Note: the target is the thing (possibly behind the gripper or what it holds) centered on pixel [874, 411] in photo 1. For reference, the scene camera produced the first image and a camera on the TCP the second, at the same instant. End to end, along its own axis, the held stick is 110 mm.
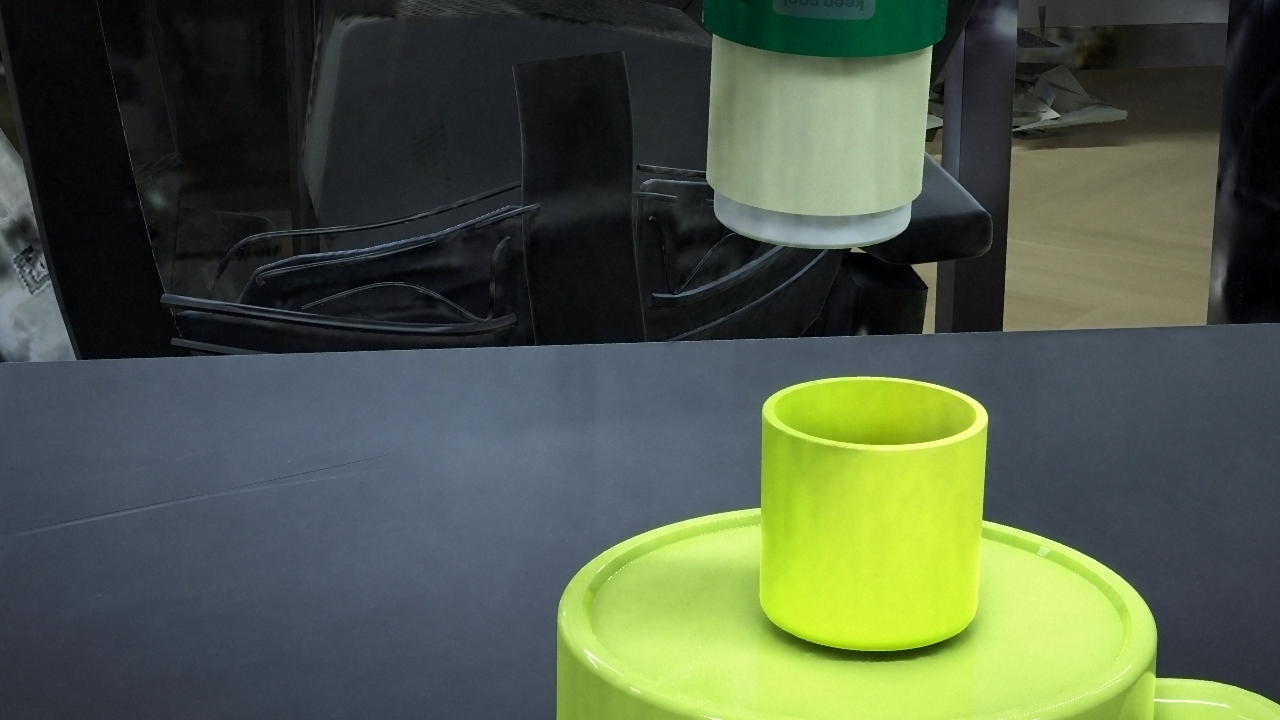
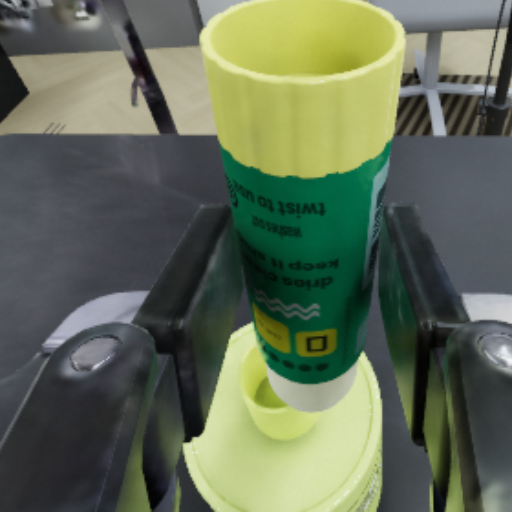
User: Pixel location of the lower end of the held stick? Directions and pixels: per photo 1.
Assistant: (811, 218)
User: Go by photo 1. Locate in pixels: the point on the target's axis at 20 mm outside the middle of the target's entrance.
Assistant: (879, 270)
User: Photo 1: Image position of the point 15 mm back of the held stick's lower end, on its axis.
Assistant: (818, 103)
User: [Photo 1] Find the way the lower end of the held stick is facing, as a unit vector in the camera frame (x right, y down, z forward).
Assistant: [-0.03, 0.93, 0.37]
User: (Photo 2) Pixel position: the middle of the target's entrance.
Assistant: (277, 369)
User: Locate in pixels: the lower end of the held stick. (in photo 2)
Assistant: (312, 370)
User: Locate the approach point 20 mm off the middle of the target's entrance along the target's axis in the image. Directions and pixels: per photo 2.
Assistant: (269, 344)
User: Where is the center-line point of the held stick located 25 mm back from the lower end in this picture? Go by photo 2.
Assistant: (311, 327)
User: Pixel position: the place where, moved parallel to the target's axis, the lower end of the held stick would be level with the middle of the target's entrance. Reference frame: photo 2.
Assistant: (320, 410)
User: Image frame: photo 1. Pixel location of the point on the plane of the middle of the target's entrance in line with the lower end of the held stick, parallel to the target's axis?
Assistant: (805, 458)
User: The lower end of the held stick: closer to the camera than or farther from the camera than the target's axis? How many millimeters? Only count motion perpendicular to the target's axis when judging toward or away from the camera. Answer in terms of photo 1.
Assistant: 20 mm closer
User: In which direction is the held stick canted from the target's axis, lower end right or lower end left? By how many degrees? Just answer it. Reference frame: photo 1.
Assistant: 2.0° left
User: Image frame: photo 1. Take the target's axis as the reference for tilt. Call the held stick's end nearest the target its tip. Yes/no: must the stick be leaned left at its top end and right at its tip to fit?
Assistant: yes
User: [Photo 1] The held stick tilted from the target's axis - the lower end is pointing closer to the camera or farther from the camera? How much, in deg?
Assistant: 4.1° farther
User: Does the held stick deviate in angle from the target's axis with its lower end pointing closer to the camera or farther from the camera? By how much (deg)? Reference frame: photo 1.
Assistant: 4.1° farther
